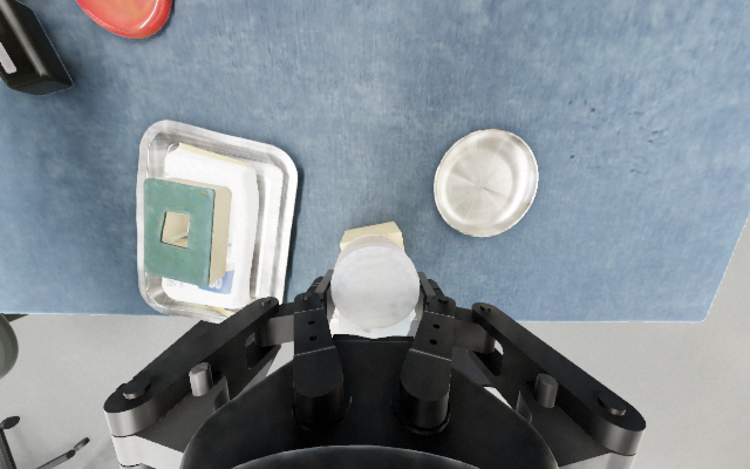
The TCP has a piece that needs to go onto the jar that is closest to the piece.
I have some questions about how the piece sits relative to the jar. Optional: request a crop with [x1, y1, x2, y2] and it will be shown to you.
[190, 130, 480, 420]
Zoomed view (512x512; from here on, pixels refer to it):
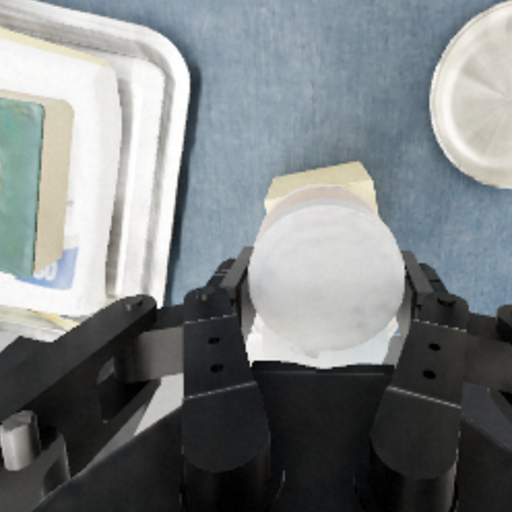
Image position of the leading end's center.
x=326, y=269
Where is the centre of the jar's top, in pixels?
x=325, y=340
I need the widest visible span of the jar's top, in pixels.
129 px
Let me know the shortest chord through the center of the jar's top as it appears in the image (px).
113 px
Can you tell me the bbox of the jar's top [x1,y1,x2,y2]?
[260, 281, 389, 395]
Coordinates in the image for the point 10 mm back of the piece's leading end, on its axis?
x=326, y=282
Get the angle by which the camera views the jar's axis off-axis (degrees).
35.1 degrees
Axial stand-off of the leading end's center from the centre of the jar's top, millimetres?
2.3 mm
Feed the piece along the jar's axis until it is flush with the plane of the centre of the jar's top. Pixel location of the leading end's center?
x=326, y=266
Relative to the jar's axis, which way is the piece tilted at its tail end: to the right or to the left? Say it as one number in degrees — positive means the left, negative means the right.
3.0
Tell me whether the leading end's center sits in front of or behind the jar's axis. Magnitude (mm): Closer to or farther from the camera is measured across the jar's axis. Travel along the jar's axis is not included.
in front, 30.0 mm
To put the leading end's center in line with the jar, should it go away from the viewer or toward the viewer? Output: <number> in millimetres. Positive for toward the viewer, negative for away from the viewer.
-30.0
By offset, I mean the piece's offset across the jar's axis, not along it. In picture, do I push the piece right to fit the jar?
No
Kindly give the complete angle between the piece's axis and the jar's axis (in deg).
3.1 degrees
